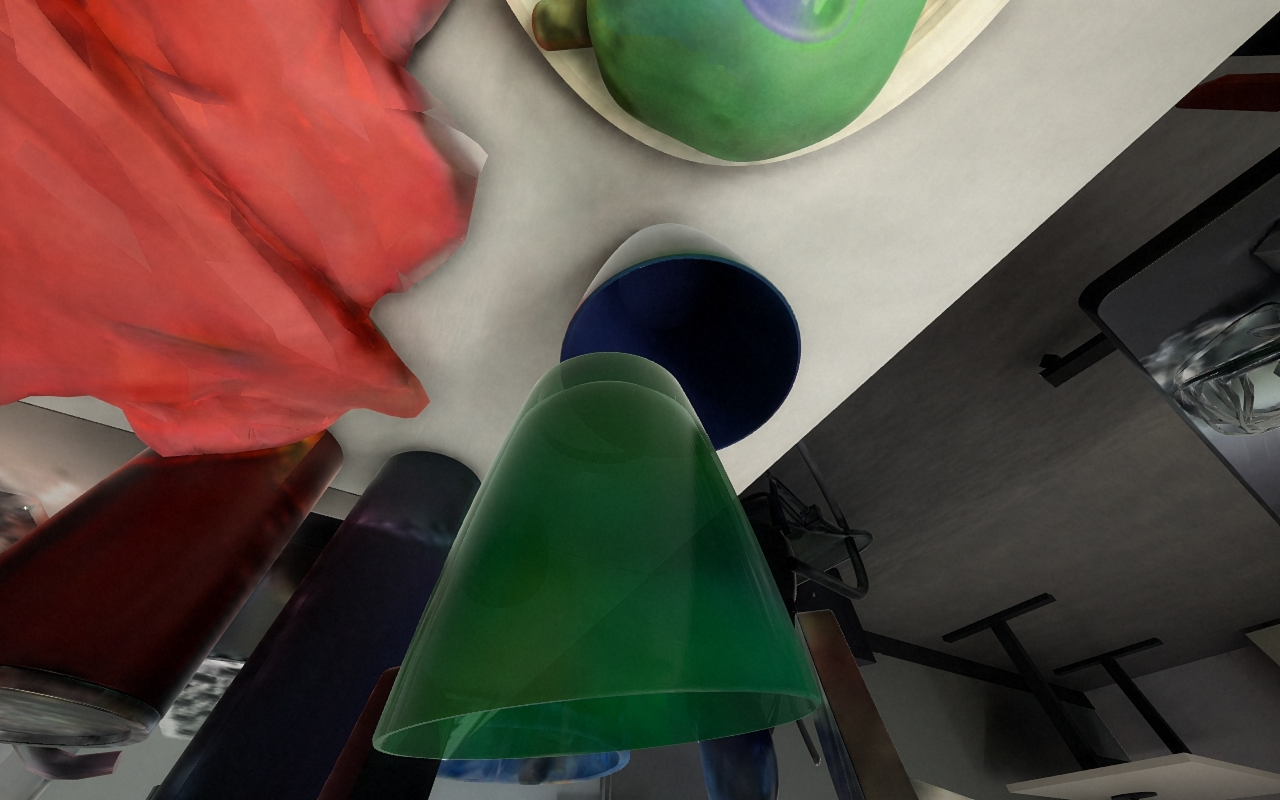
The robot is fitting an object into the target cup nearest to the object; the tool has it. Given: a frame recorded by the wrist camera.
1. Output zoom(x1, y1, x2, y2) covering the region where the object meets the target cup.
zoom(240, 120, 920, 800)
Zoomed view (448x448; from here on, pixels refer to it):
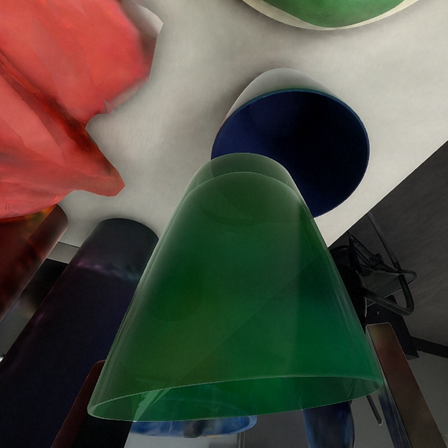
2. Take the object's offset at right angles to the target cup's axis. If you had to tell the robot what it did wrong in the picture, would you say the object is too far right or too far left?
I'd say it's too far left.
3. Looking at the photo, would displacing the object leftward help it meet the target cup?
No
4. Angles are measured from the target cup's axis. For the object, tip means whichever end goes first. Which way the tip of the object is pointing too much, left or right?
It points too much to the left.
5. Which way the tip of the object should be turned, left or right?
It should be turned to the right.
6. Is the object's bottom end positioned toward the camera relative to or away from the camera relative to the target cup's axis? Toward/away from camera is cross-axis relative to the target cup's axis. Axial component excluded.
away
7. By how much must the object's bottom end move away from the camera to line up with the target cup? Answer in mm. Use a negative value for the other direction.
-8.1
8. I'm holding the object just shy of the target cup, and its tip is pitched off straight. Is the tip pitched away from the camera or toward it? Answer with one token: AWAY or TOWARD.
TOWARD
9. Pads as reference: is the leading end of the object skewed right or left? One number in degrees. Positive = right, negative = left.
-1
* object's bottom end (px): (242, 191)
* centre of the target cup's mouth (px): (290, 167)
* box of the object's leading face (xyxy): [189, 151, 293, 222]
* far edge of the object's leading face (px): (246, 222)
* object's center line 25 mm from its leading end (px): (243, 234)
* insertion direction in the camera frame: [-0.02, -0.62, 0.78]
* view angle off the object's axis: 47°
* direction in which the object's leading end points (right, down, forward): [-0.08, -0.71, 0.70]
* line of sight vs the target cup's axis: 36°
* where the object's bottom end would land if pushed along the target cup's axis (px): (243, 181)
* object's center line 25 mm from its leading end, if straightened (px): (239, 229)
